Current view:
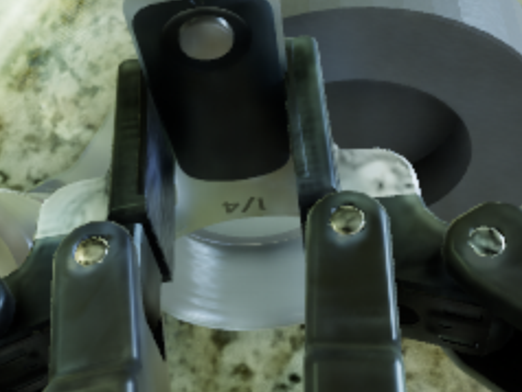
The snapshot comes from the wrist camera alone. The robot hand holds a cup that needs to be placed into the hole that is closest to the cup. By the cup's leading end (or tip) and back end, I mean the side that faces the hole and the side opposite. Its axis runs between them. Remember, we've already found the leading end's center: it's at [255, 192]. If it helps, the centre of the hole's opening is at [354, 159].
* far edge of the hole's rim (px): [349, 224]
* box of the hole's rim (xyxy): [239, 79, 471, 224]
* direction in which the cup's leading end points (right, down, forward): [-0.06, -0.74, 0.67]
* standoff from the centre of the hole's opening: 8 mm
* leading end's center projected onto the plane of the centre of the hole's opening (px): [256, 169]
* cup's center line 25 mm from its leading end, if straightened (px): [251, 274]
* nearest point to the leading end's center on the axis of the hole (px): [355, 183]

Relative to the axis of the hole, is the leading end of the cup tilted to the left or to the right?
left

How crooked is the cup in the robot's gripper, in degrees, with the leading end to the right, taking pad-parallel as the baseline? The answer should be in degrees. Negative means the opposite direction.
0

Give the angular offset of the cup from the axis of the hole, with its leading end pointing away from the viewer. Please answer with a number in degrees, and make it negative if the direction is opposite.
-2

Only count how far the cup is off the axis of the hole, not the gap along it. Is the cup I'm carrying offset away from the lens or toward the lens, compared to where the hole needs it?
It's offset away from the lens.
